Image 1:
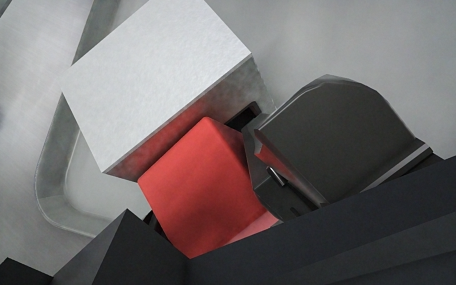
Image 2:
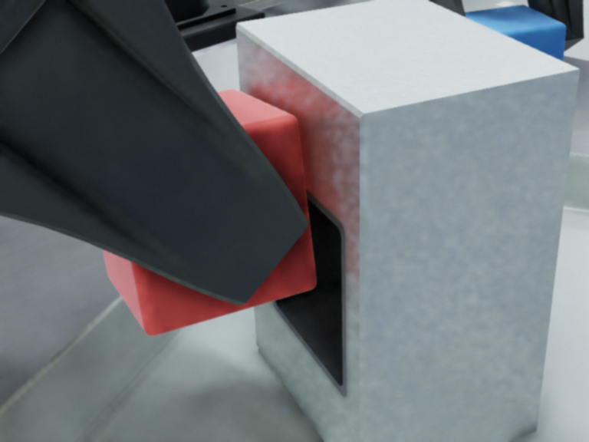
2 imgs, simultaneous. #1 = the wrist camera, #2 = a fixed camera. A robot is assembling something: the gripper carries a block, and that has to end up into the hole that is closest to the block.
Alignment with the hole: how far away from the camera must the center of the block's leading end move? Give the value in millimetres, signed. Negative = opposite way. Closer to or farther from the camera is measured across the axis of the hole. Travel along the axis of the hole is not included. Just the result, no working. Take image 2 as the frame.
-1.3

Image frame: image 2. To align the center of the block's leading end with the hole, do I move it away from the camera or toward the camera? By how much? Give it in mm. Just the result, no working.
Toward, 1.3 mm

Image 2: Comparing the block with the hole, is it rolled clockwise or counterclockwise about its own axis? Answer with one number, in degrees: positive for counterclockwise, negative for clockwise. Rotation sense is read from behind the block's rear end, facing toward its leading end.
+9

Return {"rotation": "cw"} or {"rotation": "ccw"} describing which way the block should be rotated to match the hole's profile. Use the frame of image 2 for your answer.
{"rotation": "cw"}
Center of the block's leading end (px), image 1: (195, 154)
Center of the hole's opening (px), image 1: (229, 146)
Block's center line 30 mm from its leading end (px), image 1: (237, 217)
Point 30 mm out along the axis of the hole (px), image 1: (269, 201)
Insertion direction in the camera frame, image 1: [-0.54, -0.74, 0.40]
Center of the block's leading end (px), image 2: (276, 183)
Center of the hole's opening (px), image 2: (304, 271)
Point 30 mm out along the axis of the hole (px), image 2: (171, 306)
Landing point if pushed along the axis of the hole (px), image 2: (280, 182)
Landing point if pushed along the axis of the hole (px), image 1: (194, 153)

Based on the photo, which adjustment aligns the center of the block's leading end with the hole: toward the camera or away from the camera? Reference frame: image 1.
Away
